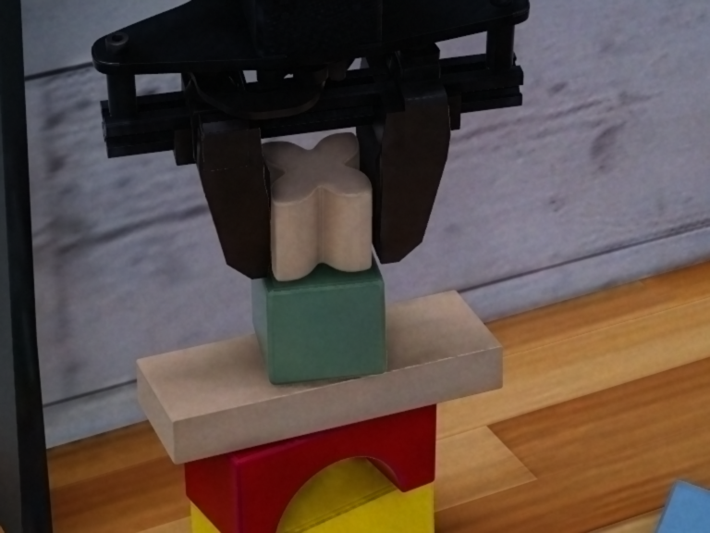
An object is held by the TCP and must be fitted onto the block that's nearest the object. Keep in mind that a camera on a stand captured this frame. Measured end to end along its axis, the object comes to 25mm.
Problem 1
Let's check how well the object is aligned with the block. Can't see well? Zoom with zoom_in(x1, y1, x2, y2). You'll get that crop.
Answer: zoom_in(220, 90, 460, 330)
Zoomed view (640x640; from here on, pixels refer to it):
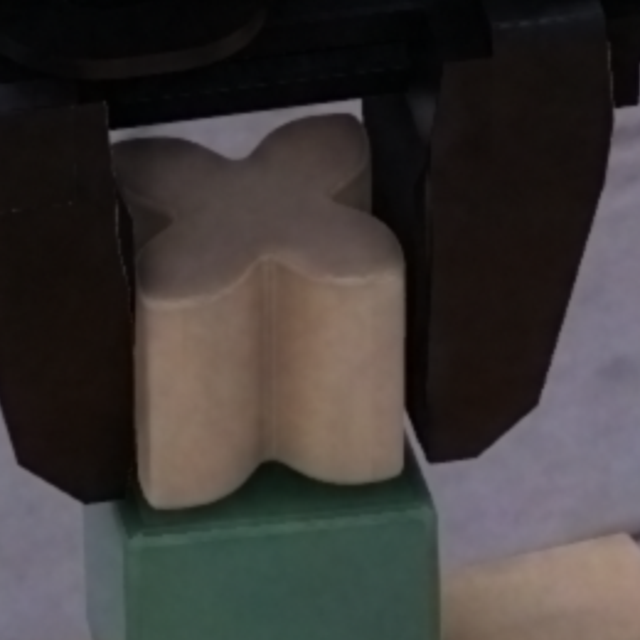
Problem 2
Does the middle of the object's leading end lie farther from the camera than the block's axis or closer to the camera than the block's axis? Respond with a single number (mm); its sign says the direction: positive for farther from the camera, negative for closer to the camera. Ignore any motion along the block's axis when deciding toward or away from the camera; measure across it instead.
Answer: 0.1
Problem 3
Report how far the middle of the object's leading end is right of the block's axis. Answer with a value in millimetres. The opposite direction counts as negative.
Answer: 0.3
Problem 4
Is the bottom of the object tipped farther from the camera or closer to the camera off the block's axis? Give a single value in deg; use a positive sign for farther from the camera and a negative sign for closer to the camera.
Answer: 10
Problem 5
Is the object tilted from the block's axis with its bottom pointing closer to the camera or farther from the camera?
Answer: Farther
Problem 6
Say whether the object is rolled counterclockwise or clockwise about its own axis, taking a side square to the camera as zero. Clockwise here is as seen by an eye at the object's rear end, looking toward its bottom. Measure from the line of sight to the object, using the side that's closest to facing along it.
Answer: Counterclockwise
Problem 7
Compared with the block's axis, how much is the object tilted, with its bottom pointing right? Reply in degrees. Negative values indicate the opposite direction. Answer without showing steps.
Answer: 0
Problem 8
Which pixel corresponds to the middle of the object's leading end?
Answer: (255, 415)
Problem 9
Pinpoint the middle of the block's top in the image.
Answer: (253, 438)
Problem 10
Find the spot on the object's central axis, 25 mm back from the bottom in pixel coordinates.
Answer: (252, 203)
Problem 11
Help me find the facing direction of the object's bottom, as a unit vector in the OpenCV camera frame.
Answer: [0.00, 0.76, 0.65]
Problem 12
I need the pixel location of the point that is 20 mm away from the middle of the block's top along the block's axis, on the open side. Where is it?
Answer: (248, 250)
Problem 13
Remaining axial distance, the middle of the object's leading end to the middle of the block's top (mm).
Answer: 2.4 mm
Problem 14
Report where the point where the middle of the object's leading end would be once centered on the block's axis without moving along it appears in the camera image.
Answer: (252, 415)
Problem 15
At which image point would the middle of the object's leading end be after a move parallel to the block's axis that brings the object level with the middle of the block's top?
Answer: (256, 437)
